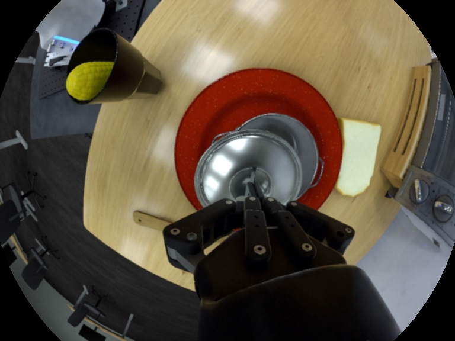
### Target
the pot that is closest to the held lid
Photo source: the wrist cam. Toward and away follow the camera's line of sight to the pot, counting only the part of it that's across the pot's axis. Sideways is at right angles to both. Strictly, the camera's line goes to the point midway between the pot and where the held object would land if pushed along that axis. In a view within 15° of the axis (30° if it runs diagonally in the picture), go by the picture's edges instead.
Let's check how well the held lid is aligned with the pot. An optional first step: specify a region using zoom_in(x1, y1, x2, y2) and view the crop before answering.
zoom_in(140, 60, 400, 320)
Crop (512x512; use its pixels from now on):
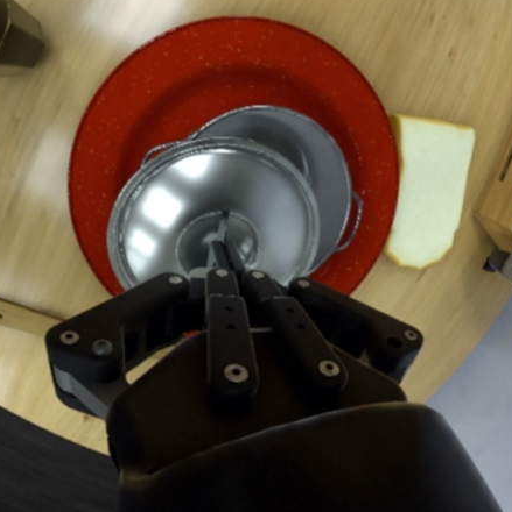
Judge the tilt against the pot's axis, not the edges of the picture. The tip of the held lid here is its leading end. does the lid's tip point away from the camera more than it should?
no
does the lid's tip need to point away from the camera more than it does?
yes
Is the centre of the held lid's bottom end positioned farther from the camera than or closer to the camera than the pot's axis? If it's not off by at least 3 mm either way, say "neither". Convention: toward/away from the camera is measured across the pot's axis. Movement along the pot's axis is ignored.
neither
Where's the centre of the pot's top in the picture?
[264, 208]
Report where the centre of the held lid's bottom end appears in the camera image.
[216, 242]
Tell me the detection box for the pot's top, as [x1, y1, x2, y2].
[161, 105, 352, 295]
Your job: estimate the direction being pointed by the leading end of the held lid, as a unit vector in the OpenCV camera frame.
[-0.01, -0.41, 0.91]
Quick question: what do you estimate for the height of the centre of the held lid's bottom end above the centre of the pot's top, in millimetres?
11
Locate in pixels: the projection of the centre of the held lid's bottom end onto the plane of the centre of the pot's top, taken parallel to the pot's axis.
[214, 235]
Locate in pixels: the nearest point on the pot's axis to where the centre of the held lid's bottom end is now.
[269, 214]
